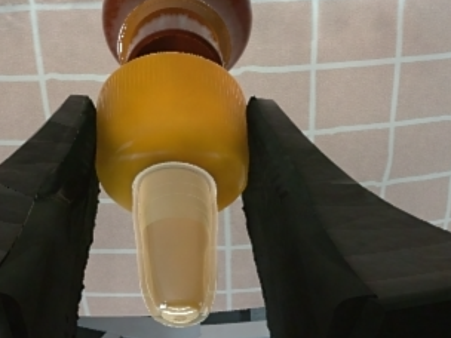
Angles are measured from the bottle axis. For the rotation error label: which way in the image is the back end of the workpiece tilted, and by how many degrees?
Right, 2°
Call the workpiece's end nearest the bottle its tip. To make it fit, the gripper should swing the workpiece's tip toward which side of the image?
Right
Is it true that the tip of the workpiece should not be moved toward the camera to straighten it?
Yes
